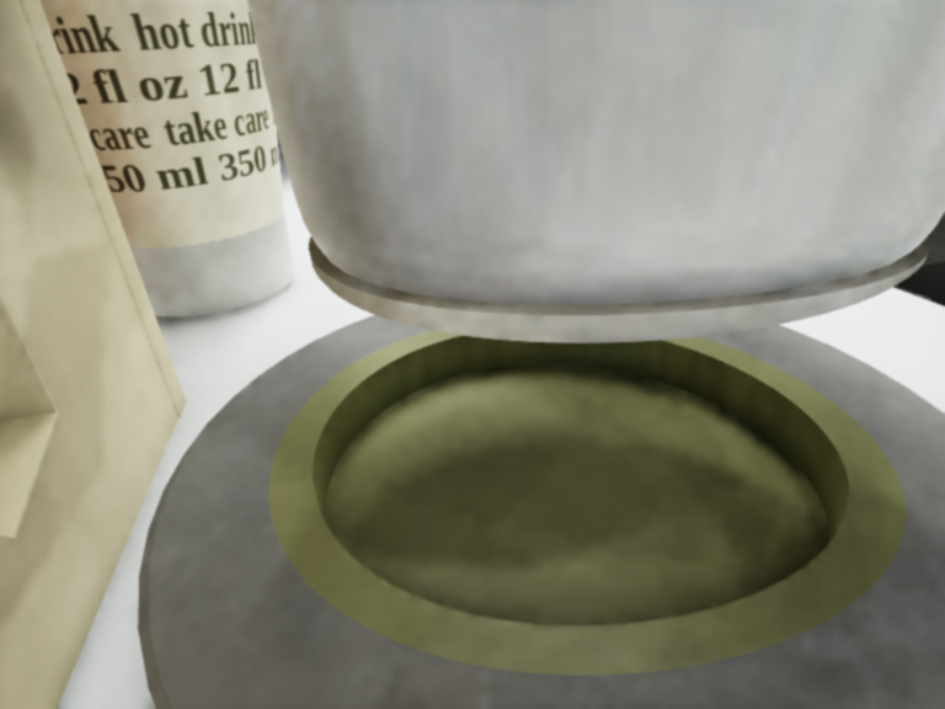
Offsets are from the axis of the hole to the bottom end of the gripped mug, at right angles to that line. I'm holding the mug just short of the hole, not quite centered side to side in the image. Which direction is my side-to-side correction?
Leftward.
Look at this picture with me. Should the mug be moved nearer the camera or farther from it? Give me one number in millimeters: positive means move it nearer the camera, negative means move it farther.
+5.6 mm
